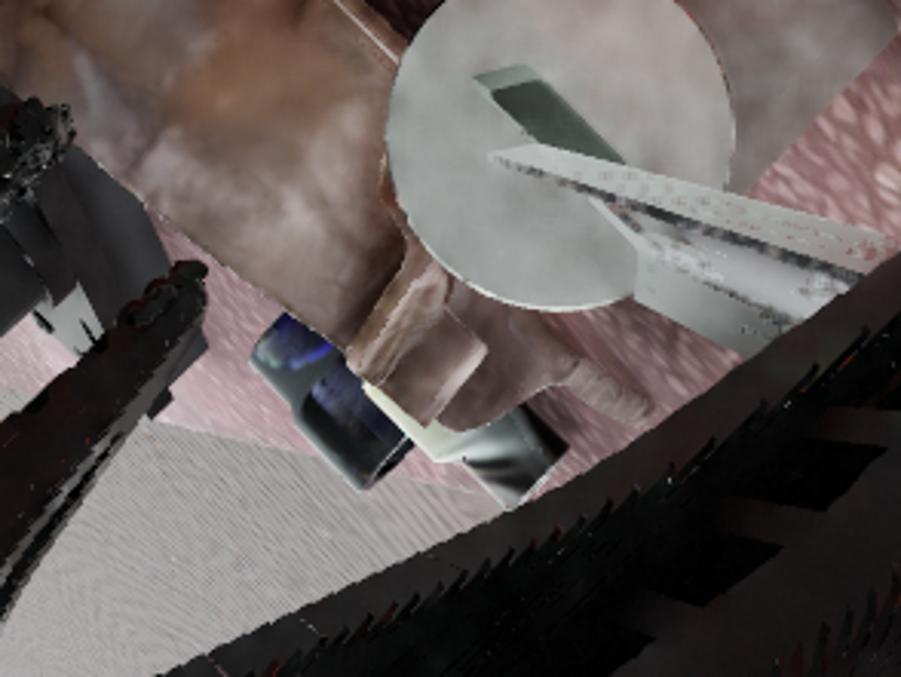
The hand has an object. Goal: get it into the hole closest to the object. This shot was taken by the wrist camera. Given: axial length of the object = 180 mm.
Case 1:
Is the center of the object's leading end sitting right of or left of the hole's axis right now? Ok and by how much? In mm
3.4 mm right

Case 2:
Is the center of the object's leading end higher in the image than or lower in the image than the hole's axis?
lower

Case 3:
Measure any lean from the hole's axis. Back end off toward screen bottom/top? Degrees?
Toward screen bottom, 4°

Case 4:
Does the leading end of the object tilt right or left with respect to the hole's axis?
left

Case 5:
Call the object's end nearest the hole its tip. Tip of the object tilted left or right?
Left

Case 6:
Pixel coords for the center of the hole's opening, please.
(558, 129)

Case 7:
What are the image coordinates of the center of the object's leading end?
(578, 211)

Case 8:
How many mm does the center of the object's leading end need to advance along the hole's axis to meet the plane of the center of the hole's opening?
Can't tell exactly when looking along the axis: probably 10 to 39 mm. A look from the side would settle it.

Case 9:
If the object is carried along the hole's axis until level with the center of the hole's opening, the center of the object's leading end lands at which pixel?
(588, 213)

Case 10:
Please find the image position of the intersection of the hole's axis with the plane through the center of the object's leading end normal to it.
(545, 118)

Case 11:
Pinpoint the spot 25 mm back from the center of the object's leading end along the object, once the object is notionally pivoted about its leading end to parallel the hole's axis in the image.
(565, 208)
